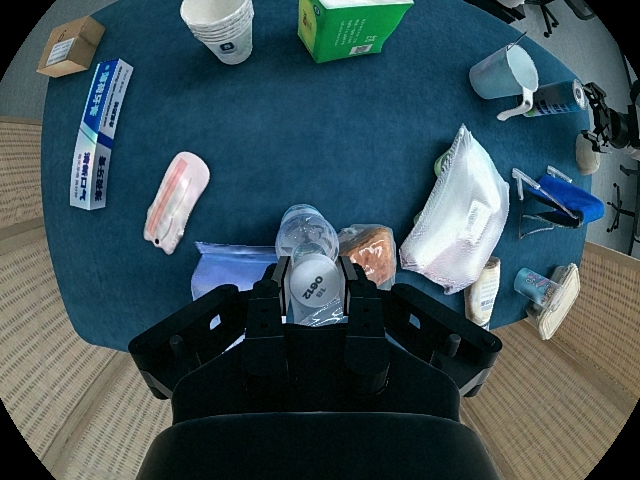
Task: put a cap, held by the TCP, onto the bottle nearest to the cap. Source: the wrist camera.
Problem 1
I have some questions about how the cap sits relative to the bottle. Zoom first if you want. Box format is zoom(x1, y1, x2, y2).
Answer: zoom(270, 210, 370, 310)
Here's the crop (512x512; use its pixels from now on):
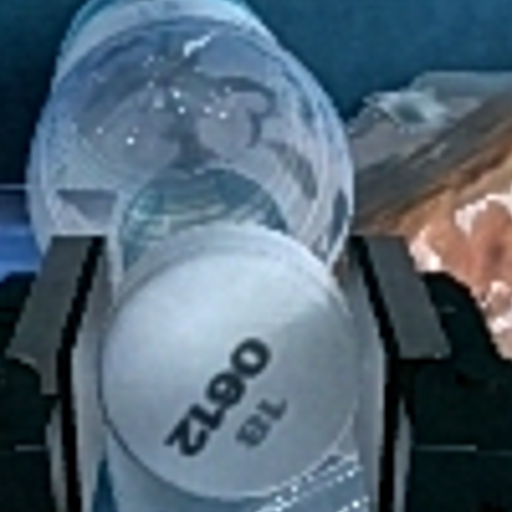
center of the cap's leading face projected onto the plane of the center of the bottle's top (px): (212, 275)
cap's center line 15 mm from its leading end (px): (228, 378)
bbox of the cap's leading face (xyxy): [106, 219, 349, 451]
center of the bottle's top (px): (211, 277)
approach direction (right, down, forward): [-0.12, -0.25, 0.96]

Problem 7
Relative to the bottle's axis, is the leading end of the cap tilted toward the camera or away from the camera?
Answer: away
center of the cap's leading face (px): (228, 338)
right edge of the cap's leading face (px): (347, 311)
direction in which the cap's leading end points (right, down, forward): [-0.03, -0.16, 0.99]
